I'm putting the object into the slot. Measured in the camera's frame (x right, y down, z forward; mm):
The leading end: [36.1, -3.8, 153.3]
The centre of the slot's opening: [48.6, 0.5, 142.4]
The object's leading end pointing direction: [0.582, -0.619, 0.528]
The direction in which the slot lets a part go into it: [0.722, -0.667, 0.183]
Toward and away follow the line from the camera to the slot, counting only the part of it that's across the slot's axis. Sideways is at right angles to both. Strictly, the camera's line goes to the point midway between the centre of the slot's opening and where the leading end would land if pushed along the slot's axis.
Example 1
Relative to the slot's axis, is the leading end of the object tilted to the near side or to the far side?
far side
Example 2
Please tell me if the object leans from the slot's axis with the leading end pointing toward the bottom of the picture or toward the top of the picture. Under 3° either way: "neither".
up
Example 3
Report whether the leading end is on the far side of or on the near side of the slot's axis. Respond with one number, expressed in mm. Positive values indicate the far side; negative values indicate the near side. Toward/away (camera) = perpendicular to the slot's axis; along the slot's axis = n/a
9.4
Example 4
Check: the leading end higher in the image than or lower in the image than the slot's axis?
higher
